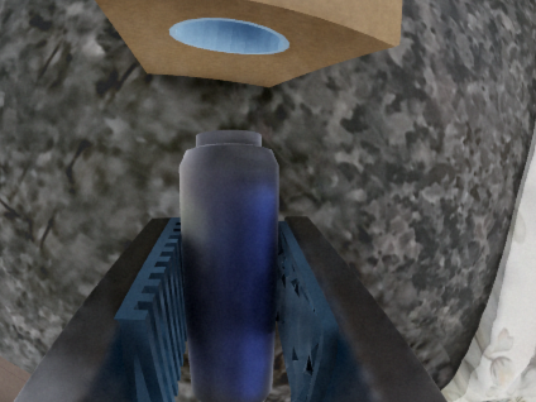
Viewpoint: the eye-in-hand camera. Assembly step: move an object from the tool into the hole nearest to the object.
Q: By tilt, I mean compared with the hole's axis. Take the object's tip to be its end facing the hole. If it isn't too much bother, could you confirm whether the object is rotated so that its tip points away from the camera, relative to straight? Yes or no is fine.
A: Yes
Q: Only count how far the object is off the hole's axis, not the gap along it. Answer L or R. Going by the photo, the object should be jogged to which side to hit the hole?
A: L
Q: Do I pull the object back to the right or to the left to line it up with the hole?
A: left
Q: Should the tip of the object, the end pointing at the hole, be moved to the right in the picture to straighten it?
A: Yes
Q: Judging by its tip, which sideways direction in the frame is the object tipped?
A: Left
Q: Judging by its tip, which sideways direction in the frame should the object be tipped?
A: Right
